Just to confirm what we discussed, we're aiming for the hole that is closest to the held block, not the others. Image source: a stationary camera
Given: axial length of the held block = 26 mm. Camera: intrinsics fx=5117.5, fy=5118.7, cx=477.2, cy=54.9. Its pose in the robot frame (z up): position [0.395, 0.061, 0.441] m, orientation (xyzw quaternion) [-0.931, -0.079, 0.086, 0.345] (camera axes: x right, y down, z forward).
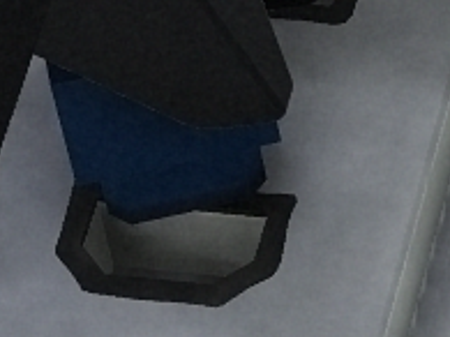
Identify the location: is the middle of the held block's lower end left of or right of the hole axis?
right
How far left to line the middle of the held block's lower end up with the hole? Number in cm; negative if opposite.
0.29
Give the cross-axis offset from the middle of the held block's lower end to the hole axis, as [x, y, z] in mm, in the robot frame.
[0.1, -7.1, 0.0]
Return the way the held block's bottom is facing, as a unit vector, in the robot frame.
[0.00, 0.01, -1.00]
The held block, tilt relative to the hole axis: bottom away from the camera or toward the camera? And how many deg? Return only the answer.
1° away
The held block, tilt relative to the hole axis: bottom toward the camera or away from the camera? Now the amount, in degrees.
1° away
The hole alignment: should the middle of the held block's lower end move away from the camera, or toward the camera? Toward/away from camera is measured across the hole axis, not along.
toward
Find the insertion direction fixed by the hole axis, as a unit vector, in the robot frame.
[0.00, 0.00, -1.00]
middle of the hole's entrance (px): (170, 240)
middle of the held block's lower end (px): (184, 182)
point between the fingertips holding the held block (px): (260, 46)
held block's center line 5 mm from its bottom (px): (177, 152)
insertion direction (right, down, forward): [0.11, 0.66, 0.75]
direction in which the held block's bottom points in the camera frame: [0.11, 0.65, 0.75]
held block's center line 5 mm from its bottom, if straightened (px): (177, 151)
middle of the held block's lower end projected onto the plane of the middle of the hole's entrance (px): (186, 187)
